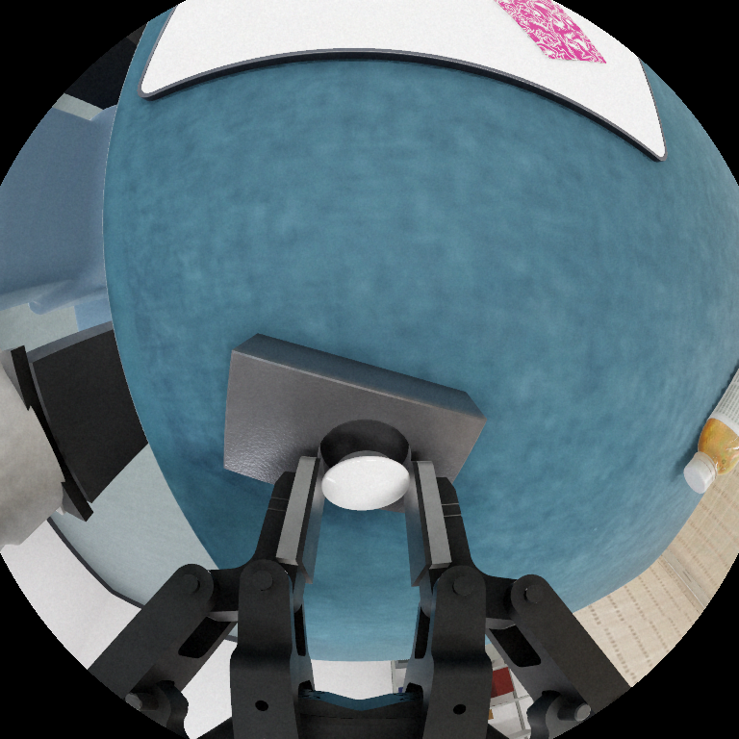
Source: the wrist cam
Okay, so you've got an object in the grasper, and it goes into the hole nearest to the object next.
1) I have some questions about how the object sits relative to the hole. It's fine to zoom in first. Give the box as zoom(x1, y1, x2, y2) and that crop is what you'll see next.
zoom(260, 390, 450, 580)
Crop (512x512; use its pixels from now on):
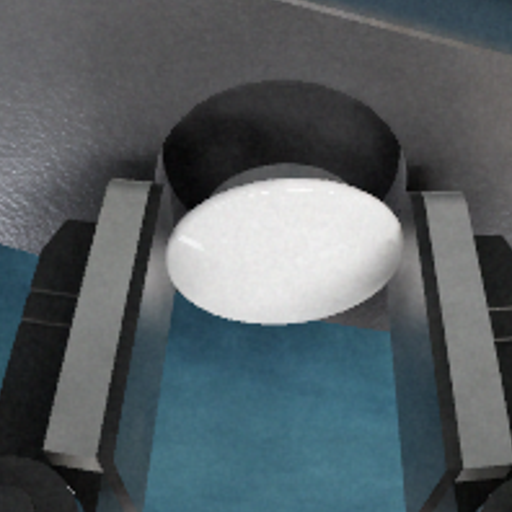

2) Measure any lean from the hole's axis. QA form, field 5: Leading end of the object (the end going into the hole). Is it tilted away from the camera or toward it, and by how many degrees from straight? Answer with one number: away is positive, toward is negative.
-11°

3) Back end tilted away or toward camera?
away

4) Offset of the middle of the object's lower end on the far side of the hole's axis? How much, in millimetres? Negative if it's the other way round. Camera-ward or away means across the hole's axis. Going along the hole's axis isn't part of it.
0.6

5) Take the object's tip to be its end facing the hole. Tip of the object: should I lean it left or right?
Right.
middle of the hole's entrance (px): (281, 188)
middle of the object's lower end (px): (281, 214)
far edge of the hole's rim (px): (281, 276)
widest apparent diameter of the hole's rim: 250 px
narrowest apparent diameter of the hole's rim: 195 px
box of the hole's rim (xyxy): [155, 80, 405, 276]
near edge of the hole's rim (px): (280, 80)
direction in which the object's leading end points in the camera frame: [-0.09, -0.51, 0.86]
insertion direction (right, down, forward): [-0.02, -0.34, 0.94]
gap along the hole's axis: 4.8 mm
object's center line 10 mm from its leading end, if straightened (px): (281, 268)
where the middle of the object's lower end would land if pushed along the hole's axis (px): (281, 191)
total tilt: 12°
